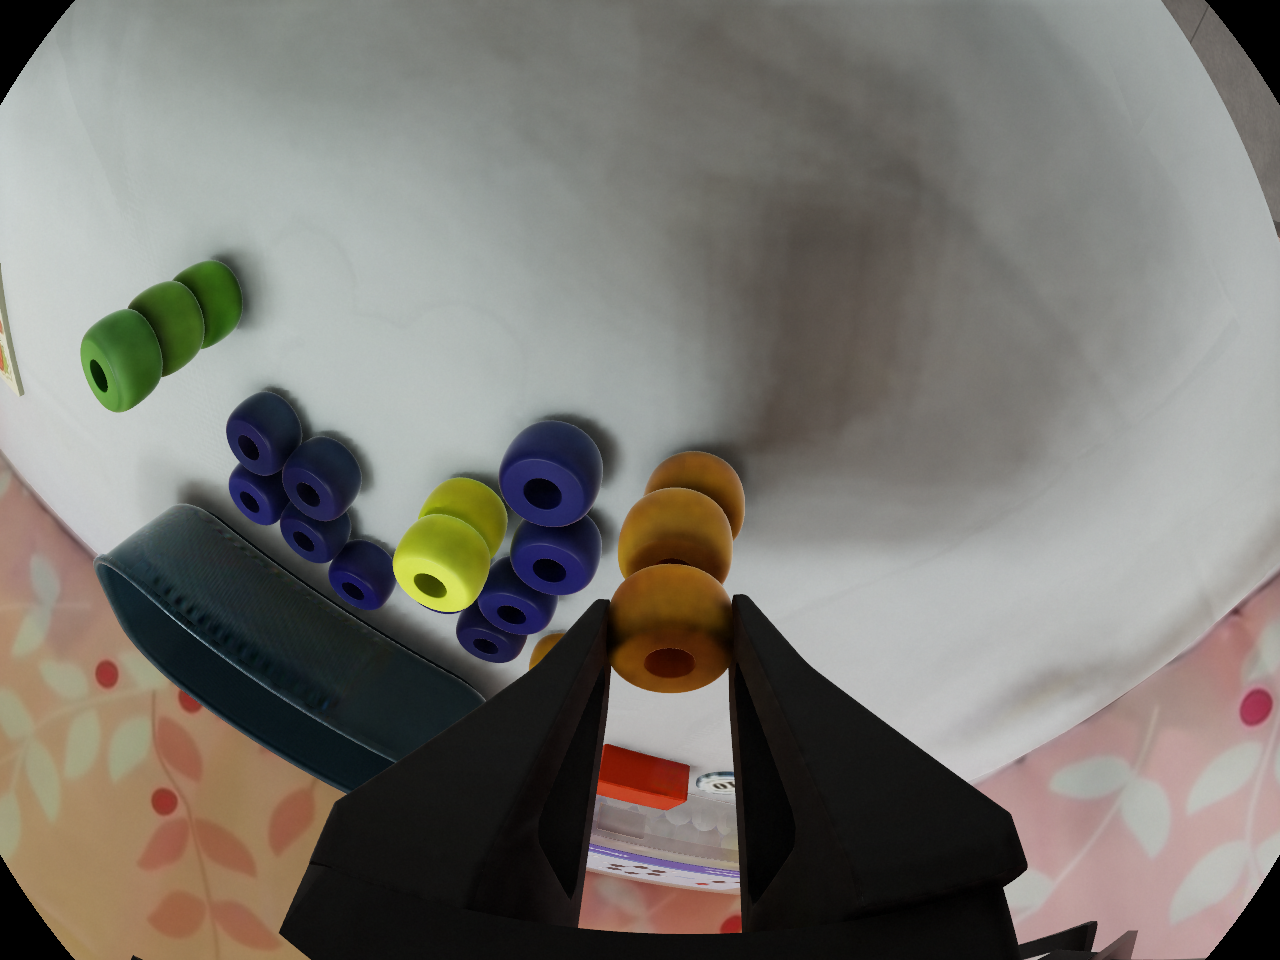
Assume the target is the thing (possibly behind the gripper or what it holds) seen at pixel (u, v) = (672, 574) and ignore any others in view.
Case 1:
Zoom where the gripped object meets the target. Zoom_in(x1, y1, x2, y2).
zoom_in(550, 510, 750, 710)
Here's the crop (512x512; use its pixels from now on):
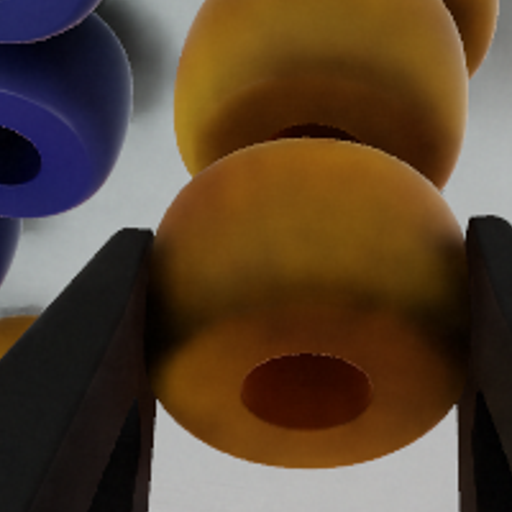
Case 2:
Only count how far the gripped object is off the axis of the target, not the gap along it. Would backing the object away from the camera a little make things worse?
Yes
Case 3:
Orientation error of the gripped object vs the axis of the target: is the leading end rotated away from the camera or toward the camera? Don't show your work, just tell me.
Away
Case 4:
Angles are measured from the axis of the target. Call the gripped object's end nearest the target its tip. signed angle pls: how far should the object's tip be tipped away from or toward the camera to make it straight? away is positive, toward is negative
-4°
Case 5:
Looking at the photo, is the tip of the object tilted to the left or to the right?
To the left.
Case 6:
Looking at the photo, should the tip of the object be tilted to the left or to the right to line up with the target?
To the right.
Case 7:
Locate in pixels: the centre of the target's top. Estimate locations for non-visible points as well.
[314, 164]
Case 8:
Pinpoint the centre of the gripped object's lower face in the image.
[309, 231]
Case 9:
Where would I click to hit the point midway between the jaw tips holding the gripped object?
[308, 279]
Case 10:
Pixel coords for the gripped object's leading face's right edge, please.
[450, 237]
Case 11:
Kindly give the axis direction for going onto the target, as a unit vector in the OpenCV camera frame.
[0.12, -0.60, 0.79]
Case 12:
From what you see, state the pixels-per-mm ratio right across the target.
10.8
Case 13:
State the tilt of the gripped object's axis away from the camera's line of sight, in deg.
47
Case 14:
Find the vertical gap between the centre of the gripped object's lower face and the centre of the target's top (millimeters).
6.3
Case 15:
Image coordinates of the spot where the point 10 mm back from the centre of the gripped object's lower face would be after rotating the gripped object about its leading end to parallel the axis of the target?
[300, 319]
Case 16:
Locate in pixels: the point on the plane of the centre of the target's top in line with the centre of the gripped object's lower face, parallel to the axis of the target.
[315, 180]
